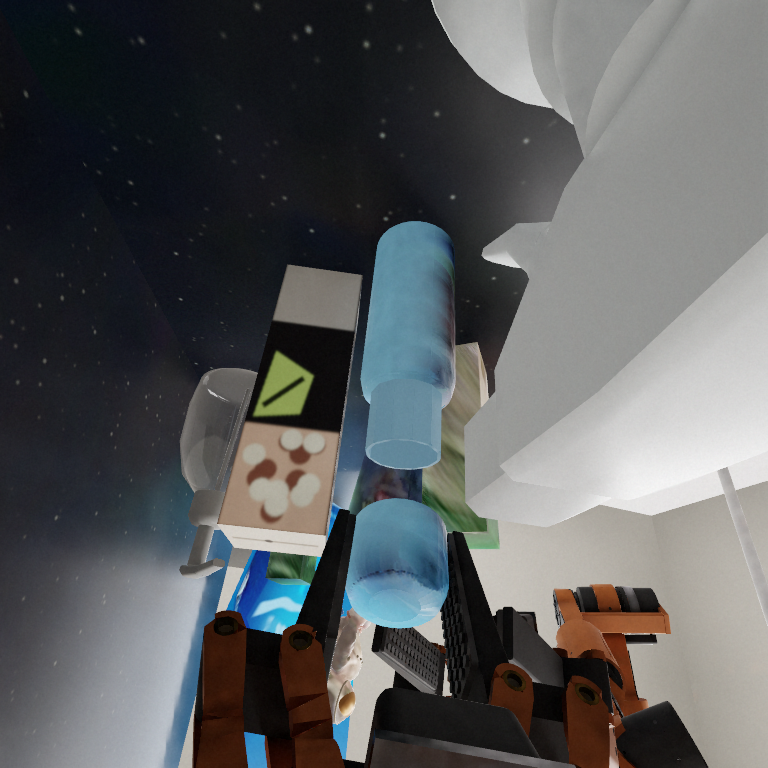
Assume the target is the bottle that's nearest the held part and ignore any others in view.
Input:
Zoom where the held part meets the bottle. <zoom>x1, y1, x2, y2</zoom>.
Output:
<zoom>320, 430, 570, 680</zoom>
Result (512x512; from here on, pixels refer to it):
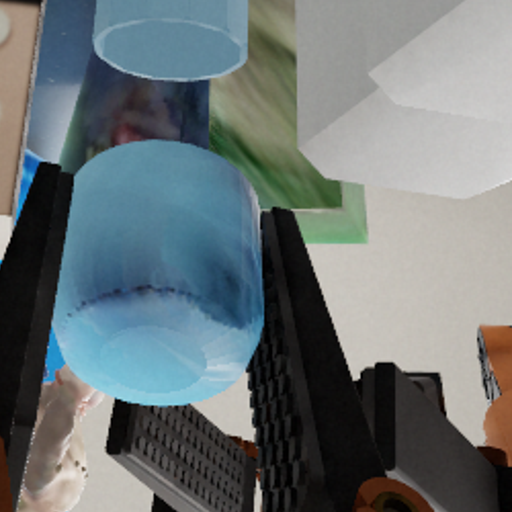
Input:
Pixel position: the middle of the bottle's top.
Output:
(170, 52)
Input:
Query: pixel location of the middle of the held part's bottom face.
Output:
(162, 211)
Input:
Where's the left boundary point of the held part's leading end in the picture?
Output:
(66, 203)
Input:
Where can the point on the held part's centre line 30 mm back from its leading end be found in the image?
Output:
(153, 347)
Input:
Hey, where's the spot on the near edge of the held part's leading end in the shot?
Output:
(166, 140)
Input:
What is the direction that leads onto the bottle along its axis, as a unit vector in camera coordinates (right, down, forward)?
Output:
[0.08, -0.84, 0.53]
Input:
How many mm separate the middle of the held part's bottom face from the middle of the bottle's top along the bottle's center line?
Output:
30.6 mm
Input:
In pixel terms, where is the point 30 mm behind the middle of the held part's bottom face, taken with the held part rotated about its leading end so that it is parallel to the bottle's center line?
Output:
(152, 378)
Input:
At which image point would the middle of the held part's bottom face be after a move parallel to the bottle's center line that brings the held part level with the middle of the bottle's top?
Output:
(170, 68)
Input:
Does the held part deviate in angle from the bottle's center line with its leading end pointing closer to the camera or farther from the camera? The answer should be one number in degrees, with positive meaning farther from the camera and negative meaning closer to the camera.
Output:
28
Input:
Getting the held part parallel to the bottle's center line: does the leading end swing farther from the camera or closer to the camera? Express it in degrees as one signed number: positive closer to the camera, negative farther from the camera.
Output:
28
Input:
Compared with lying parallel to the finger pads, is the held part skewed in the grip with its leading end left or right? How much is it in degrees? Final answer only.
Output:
0 degrees
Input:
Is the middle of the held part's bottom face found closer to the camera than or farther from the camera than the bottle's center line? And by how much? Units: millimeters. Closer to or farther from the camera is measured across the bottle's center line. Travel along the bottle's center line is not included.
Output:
farther, 8.7 mm
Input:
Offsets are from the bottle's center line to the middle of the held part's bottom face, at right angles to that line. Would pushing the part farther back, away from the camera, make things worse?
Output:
Yes
